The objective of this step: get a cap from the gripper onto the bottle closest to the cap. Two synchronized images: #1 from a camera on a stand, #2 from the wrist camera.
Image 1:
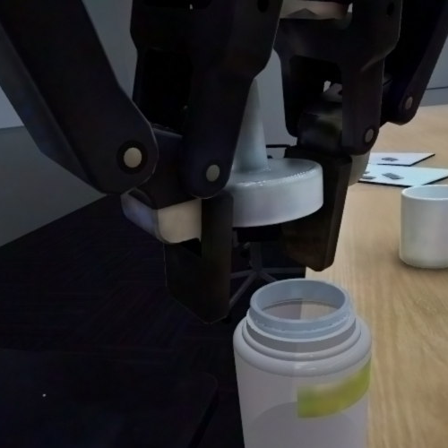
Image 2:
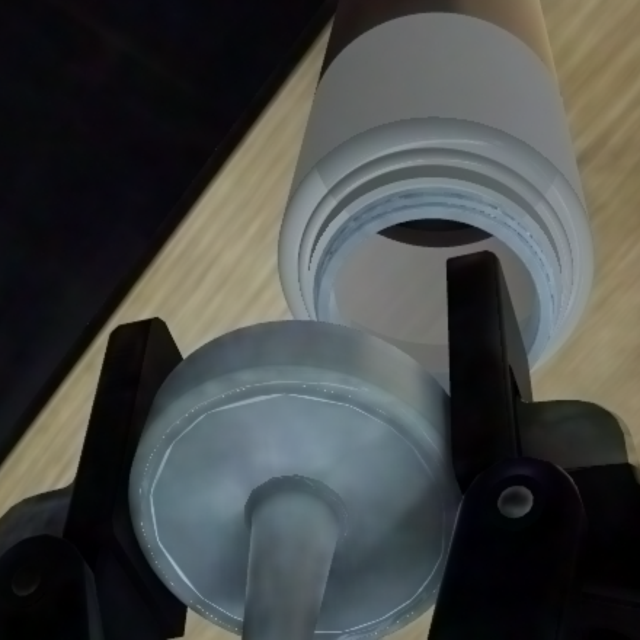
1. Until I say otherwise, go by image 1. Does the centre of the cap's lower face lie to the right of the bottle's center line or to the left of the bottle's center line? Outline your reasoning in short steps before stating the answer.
Leading end at (253, 206), bottle at (299, 297)
Gap along the axis ≈ 34.4 mm
Pushed straight on, it lands at (261, 310)
Its miss has a component of 38.5 px left
Scale that way ≈ 3.0 px/mm
Offset = 38.5 / 3.0 = 12.8 mm
Final answer: left
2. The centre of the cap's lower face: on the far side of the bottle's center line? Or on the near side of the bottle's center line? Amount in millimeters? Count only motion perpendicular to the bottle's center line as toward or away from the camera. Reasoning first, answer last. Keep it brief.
Image 1: leading end at (253, 206), bottle at (299, 297)
Image 2: leading end at (306, 460), bottle at (433, 313)
Let g be the gap along the axis, d the offset away from image 1's camera, and s the offset to the right in image 1
s ≈ -12.9 mm
In image 1 it looks 27.0 mm out along the axis: 0.89 g + 0.45 d + 0.02 s = 27.0
In image 2 it looks 18.2 mm out along the axis: 0.51 g - 0.76 d + 0.41 s = 18.2
Solving: g = 34.5 mm, d = -7.7 mm
Final answer: near side, 7.7 mm
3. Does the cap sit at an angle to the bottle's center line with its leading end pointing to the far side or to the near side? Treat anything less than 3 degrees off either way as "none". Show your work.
If it were straight, the cap would be seen about 76° from end-on
It's seen about 76° from end-on
Its rear end leans 76 - 76 = 0°
Final answer: none
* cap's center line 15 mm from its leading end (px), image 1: (249, 153)
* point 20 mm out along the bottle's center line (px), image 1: (297, 242)
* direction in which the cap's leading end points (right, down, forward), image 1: [0.10, 0.90, 0.42]
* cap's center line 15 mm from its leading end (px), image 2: (292, 544)
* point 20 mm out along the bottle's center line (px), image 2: (432, 392)
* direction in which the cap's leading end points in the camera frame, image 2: [0.11, -0.36, 0.93]
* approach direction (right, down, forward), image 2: [0.11, -0.36, 0.93]
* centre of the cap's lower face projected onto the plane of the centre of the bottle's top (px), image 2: (329, 314)
